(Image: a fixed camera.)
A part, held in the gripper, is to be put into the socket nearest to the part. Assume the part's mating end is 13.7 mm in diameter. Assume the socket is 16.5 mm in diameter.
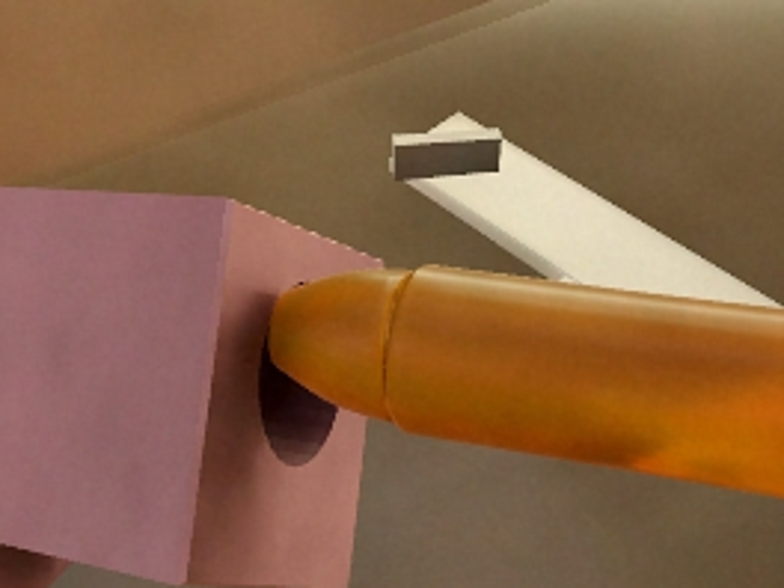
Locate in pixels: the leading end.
(282, 328)

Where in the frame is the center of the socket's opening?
(303, 373)

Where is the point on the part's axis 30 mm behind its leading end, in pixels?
(669, 386)

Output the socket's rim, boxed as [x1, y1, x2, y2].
[259, 281, 343, 466]

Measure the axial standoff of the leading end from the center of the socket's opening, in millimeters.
1.4 mm

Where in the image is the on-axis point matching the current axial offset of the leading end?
(317, 375)

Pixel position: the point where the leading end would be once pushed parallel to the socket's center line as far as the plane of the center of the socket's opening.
(267, 327)

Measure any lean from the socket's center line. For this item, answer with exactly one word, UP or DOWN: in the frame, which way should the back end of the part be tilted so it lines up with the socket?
UP

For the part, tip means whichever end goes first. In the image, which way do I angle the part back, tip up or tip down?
Tip down

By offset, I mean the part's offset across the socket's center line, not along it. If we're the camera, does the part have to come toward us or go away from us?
away from us

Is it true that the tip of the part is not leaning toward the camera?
No

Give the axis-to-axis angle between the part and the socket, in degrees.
5°
